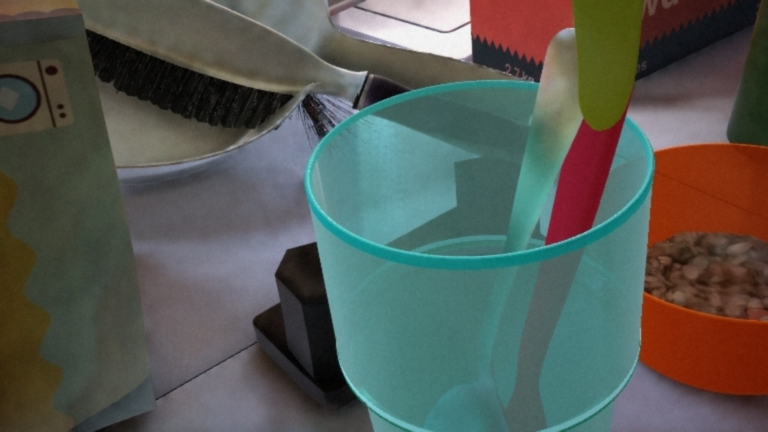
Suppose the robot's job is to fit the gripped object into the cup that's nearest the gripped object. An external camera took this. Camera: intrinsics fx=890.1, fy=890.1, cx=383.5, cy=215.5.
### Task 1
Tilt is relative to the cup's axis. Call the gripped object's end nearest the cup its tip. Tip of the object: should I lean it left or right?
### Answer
Right.

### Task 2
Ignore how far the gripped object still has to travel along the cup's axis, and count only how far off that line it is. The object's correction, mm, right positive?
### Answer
-29 mm

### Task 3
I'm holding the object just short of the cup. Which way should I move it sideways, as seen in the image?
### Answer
Left.

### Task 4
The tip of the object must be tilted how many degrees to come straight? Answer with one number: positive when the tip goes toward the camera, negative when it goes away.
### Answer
-6°

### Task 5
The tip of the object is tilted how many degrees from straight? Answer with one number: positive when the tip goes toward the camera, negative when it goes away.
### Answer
+6°
